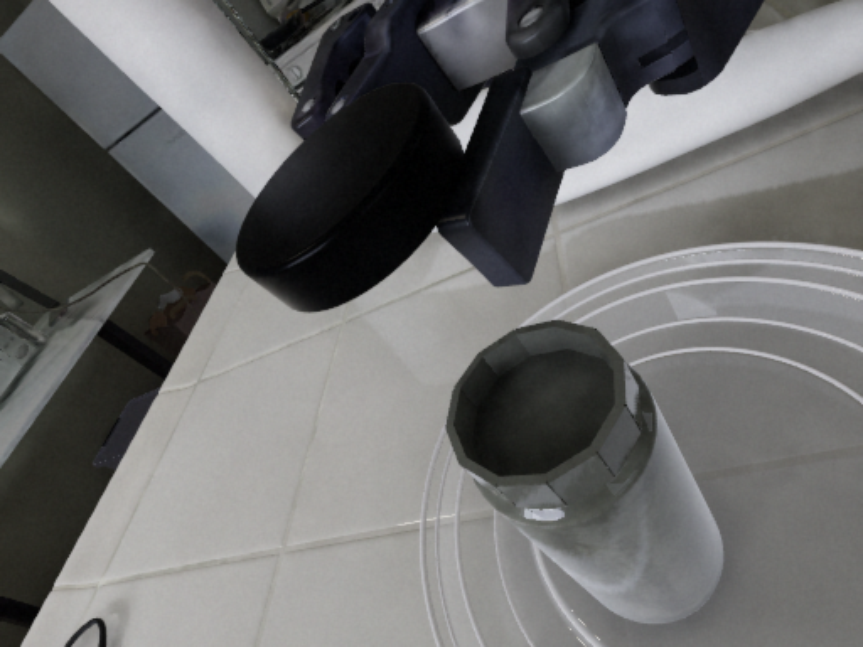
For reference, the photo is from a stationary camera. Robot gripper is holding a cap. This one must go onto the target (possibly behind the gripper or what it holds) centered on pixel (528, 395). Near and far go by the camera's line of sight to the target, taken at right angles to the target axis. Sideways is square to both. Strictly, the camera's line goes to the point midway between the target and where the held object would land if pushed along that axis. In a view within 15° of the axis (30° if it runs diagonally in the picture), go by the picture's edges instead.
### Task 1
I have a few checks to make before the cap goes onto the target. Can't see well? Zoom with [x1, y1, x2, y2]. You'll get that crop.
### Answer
[160, 60, 670, 570]
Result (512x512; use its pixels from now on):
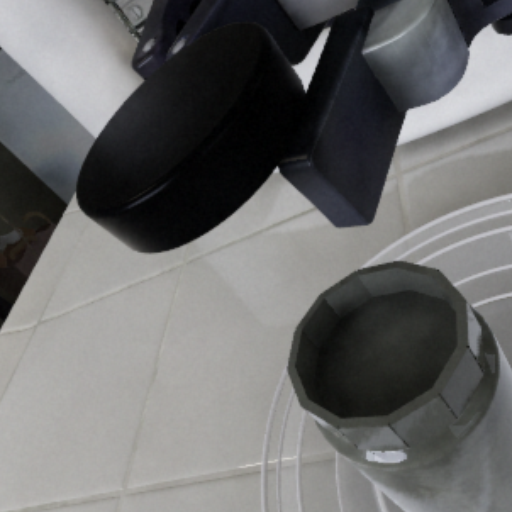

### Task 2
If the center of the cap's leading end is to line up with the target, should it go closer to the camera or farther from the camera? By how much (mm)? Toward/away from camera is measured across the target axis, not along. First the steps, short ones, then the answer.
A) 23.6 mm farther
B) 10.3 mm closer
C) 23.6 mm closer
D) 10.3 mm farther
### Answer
Leading end at (206, 156), target at (370, 337)
Gap along the axis ≈ 42.3 mm
Pushed straight on, it lands at (312, 286)
Its miss has a component of 75.6 px farther from the camera
Scale that way ≈ 3.21 px/mm
Offset = 75.6 / 3.21 = 23.6 mm
Answer: C

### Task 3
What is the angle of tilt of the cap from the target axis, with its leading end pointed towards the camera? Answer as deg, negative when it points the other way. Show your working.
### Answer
If it were straight, the cap would be seen about 68° from end-on
It's seen about 65° from end-on
Its top leans 68 - 65 = 3° closer to the camera, so its leading end points farther from the camera
Answer: -3
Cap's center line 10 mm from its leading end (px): (169, 118)
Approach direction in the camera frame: [0.53, 0.61, 0.59]
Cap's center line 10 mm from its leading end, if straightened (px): (172, 115)
